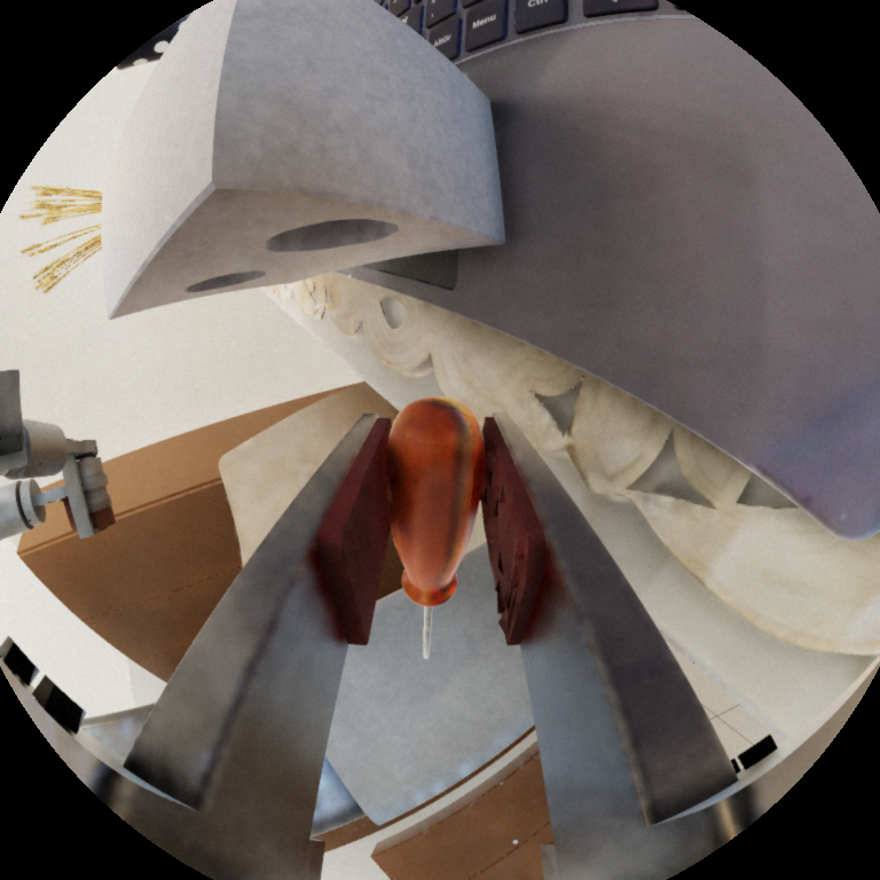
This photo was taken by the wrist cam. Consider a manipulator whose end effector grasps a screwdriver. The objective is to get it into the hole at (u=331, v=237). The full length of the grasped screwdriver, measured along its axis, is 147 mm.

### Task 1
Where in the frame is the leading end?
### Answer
(438, 407)
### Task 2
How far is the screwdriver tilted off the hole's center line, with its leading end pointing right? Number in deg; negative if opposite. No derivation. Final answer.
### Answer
4
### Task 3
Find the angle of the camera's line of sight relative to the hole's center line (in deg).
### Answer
78
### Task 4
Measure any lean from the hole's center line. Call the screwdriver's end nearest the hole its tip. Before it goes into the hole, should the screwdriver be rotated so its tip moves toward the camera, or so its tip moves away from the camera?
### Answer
It should be rotated so its tip moves away from the camera.
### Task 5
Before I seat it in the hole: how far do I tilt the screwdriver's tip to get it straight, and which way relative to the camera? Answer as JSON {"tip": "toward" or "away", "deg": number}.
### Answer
{"tip": "away", "deg": 14}
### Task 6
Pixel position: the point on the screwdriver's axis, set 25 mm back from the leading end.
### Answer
(433, 503)
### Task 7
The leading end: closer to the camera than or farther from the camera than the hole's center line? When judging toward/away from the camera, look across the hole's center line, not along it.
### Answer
closer
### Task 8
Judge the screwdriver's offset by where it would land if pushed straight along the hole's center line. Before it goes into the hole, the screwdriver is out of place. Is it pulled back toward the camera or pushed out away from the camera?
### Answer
Pulled back
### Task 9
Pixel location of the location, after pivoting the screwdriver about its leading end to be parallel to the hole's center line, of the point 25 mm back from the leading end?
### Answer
(446, 522)
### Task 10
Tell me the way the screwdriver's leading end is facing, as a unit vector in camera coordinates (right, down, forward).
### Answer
[0.05, -0.79, -0.61]
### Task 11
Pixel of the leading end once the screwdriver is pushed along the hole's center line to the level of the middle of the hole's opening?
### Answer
(424, 219)
